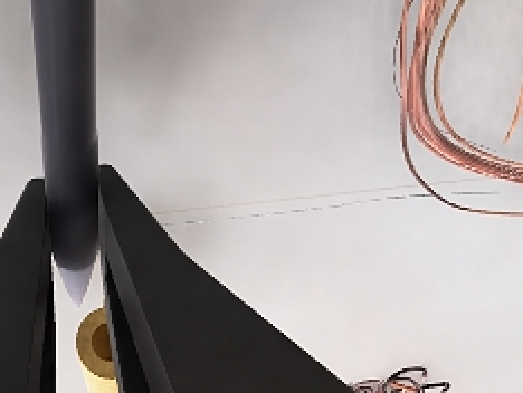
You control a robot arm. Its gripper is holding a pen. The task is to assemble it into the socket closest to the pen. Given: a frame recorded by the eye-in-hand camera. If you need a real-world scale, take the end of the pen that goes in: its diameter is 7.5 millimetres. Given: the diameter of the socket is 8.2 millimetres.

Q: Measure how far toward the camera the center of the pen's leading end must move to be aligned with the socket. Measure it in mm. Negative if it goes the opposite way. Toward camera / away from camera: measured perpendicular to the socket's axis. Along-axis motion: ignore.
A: 2.8
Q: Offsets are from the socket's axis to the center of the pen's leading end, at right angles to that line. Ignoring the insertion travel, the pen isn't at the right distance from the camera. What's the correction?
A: Bring it closer to the camera.
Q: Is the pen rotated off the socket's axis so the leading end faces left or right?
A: left
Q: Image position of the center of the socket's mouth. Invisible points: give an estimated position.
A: (109,341)
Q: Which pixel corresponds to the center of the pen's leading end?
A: (77,307)
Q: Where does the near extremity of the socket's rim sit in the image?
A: (114,361)
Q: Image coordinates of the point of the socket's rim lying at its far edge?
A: (105,322)
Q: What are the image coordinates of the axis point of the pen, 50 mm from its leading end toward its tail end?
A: (73,171)
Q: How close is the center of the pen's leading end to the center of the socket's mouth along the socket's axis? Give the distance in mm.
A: 14.8 mm
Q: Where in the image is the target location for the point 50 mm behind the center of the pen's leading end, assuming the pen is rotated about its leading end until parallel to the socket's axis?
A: (44,176)
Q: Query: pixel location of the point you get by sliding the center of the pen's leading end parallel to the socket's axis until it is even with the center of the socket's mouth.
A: (84,334)
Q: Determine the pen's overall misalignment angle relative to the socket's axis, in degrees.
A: 5.5°
